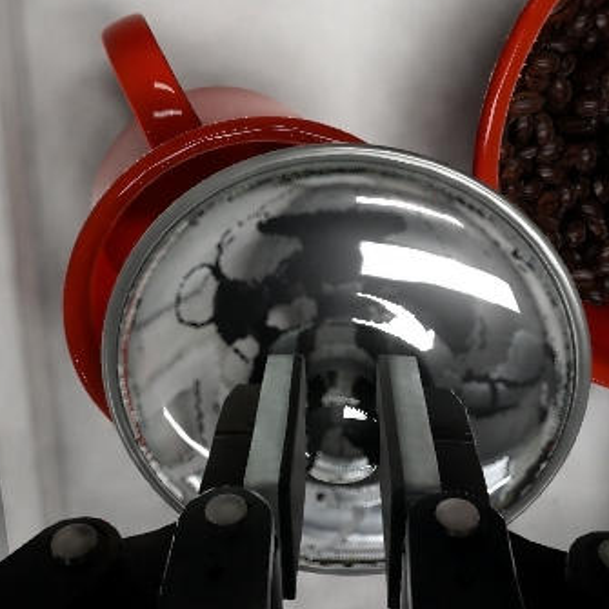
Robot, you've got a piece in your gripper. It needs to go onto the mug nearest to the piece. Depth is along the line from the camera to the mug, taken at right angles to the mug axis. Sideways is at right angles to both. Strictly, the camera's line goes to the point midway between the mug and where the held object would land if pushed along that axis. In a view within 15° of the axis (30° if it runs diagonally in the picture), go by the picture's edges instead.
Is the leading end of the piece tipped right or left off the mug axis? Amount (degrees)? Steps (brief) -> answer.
Leading end at (339, 375)
20 mm back along its center line: (339, 433)
If it were straight, that would be at (371, 431)
The difference has a component of 29.7 px left
At about 5.74 px/mm, that's 29.7 / 5.74 = 5.2 mm
Its back end leans asin(5.2 / 20) = 15° that way, so its leading end points right
=> right, 15°

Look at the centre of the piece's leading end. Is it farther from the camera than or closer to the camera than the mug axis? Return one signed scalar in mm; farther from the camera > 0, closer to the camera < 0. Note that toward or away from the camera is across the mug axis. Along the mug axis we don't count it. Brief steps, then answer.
Leading end at (339, 375), mug at (263, 308)
Gap along the axis ≈ 34.0 mm
Pushed straight on, it lands at (300, 305)
Its miss has a component of 14.3 px farther from the camera
Scale that way ≈ 3.78 px/mm
Offset = 14.3 / 3.78 = 3.8 mm
=> 3.8

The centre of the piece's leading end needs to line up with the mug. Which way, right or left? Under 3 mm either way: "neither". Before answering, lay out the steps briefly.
Leading end at (339, 375), mug at (263, 308)
Gap along the axis ≈ 34.0 mm
Pushed straight on, it lands at (300, 305)
Its miss has a component of 34.4 px right
Scale that way ≈ 4.23 px/mm
Offset = 34.4 / 4.23 = 8.1 mm
=> left

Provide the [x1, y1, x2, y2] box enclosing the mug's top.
[66, 121, 443, 470]

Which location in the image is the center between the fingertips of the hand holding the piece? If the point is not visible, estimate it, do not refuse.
(339, 402)

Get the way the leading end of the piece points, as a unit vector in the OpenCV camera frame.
[0.08, -0.33, 0.94]

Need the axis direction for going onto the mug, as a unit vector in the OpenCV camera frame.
[-0.20, -0.31, 0.93]

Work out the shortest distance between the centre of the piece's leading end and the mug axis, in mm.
9.0 mm
